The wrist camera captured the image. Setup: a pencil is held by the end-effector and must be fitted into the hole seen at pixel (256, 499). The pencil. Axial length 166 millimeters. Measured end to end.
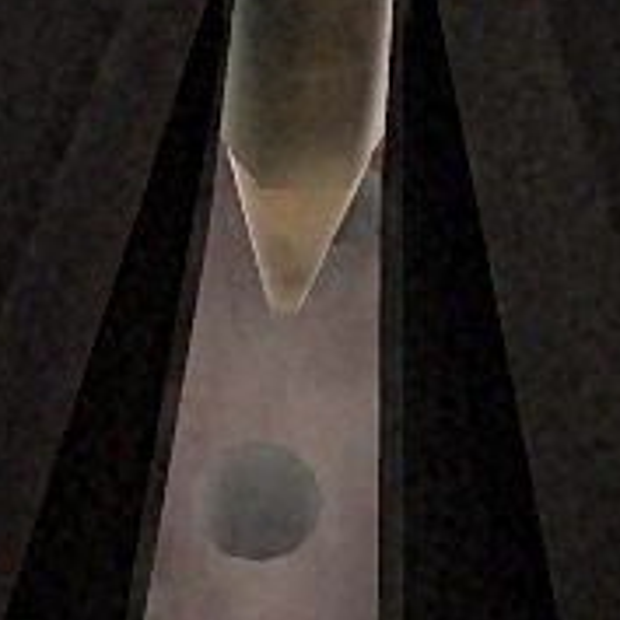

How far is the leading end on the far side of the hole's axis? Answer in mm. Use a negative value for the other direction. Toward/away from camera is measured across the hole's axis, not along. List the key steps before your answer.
Leading end at (280, 345), hole at (256, 499)
Gap along the axis ≈ 0.4 mm
Pushed straight in, it lands at (280, 349)
Its miss has a component of 150.6 px away from the camera
Scale that way ≈ 17.38 px/mm
Offset = 150.6 / 17.38 = 8.7 mm
Answer: 8.7
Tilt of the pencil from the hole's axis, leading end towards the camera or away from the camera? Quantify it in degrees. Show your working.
Leading end at (280, 345)
20 mm back along its center line: (305, 72)
If it were straight, that would be at (302, 83)
The difference has a component of 11.8 px away from the camera
At about 15.77 px/mm, that's 11.8 / 15.77 = 0.7 mm
Its back end leans asin(0.7 / 20) = 2° that way, so its leading end points towards the camera
Answer: 2° towards
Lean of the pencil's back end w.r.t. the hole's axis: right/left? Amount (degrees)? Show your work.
Leading end at (280, 345)
20 mm back along its center line: (305, 72)
If it were straight, that would be at (302, 83)
The difference has a component of 2.4 px right
At about 20.99 px/mm, that's 2.4 / 20.99 = 0.1 mm
Its back end leans asin(0.1 / 20) = 0° that way
Answer: 0°
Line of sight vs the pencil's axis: 38°
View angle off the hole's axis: 32°
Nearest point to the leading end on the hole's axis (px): (257, 494)
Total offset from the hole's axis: 8.7 mm
